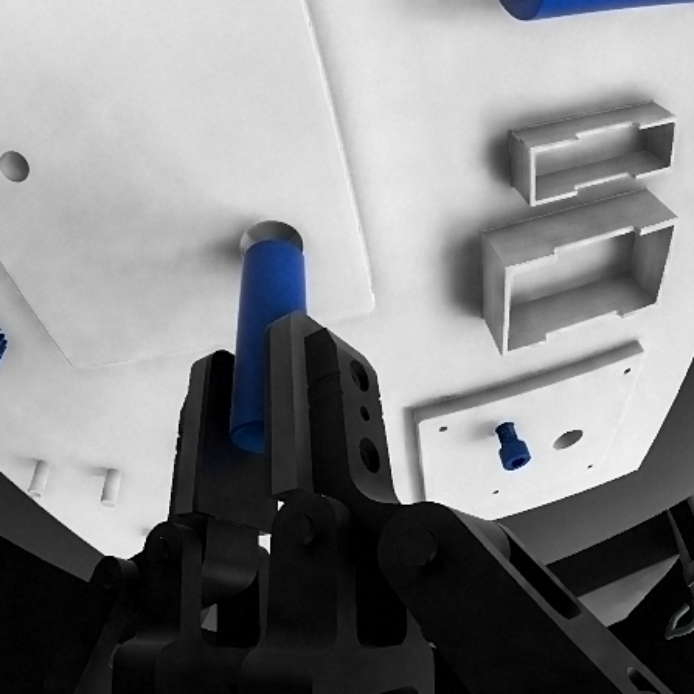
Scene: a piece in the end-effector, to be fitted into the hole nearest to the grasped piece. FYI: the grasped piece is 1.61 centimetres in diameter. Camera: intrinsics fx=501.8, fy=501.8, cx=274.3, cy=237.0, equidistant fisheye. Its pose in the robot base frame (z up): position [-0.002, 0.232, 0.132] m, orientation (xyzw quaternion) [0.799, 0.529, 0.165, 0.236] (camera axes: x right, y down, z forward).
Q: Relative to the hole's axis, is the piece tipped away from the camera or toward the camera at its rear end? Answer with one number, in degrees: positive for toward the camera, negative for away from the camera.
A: -10
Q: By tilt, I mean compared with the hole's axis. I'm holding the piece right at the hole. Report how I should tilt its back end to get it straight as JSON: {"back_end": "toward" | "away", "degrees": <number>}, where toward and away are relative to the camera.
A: {"back_end": "toward", "degrees": 10}
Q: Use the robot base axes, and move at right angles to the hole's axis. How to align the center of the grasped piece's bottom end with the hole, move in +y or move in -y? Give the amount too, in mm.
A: -y, 1 mm
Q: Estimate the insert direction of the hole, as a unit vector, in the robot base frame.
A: [0.00, 0.00, -1.00]
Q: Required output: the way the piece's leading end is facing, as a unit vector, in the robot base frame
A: [-0.15, 0.09, -0.99]
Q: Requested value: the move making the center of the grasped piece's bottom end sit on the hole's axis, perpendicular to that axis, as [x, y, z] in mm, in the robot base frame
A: [0.1, -0.5, 0.0]
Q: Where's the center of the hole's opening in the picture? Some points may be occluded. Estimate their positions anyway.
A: [271, 247]
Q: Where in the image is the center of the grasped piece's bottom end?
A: [273, 261]
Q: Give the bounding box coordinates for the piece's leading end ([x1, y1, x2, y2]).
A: [242, 238, 304, 281]
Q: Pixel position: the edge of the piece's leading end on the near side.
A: [273, 238]
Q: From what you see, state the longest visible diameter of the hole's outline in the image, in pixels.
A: 62 px
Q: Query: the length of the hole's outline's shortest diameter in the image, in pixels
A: 51 px
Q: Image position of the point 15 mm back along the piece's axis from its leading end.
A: [272, 306]
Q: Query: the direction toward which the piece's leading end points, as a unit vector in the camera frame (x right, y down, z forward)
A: [0.01, -0.68, 0.73]
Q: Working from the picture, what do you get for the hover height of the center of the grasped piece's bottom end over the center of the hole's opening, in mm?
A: 6 mm
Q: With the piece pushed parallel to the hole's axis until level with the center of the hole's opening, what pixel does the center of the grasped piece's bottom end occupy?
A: [273, 247]
